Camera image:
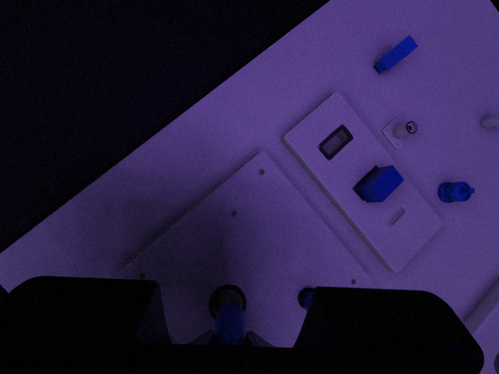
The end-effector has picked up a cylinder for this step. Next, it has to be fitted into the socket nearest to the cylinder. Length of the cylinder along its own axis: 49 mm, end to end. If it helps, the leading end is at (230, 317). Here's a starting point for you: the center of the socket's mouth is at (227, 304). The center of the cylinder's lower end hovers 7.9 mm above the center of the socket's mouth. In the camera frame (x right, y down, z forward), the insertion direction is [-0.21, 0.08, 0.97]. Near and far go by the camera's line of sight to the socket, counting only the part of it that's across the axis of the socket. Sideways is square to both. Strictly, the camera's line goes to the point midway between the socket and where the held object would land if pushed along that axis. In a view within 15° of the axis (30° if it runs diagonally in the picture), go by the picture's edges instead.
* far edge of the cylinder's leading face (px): (237, 330)
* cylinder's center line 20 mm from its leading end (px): (230, 332)
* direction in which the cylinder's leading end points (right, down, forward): [-0.04, 0.01, 1.00]
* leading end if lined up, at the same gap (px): (229, 308)
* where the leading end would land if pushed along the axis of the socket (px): (228, 312)
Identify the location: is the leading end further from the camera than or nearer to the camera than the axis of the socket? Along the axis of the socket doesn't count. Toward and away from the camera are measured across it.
further
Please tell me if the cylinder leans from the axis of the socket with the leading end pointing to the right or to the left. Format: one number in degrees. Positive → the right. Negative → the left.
10.3
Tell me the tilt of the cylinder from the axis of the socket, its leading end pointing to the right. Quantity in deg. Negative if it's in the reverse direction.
10.3
